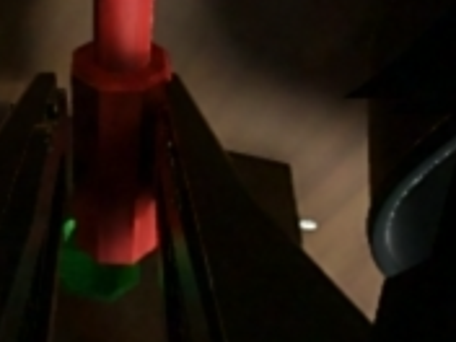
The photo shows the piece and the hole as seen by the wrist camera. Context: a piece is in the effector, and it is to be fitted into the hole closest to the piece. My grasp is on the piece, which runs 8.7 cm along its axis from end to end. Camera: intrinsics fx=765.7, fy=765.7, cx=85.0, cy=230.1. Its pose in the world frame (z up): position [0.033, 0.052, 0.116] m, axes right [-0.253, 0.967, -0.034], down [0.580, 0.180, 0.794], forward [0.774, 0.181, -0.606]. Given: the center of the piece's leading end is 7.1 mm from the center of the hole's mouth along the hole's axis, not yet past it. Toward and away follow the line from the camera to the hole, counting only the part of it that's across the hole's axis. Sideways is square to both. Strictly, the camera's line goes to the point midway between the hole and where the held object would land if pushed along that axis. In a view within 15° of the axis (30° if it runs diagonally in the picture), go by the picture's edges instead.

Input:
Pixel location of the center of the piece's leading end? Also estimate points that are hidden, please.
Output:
(114, 236)
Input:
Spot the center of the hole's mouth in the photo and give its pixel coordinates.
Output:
(91, 255)
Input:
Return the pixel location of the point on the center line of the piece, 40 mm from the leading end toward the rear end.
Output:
(121, 32)
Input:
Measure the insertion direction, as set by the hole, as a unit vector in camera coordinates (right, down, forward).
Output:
[-0.25, 0.58, 0.77]
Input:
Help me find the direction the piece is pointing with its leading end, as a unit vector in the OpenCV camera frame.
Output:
[0.00, 0.71, 0.71]
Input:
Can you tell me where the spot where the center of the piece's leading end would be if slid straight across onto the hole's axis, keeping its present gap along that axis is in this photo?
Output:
(102, 232)
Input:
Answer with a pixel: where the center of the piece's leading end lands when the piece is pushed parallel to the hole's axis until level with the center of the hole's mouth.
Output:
(103, 259)
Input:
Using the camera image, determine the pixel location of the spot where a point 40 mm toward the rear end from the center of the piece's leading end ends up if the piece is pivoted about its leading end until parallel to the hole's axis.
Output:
(199, 65)
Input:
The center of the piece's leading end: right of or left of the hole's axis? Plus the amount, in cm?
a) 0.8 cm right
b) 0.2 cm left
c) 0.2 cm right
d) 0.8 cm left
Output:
c
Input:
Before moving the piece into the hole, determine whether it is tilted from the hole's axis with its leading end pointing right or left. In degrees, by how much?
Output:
right, 16.7°
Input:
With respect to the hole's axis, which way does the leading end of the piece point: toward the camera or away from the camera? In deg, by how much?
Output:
toward, 2.3°
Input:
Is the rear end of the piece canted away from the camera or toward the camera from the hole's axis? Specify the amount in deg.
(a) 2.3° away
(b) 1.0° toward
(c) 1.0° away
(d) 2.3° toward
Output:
a
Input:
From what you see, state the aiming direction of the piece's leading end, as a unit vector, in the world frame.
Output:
[0.96, 0.26, 0.13]
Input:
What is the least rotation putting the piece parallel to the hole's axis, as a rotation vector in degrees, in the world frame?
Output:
[0, 8, -15]
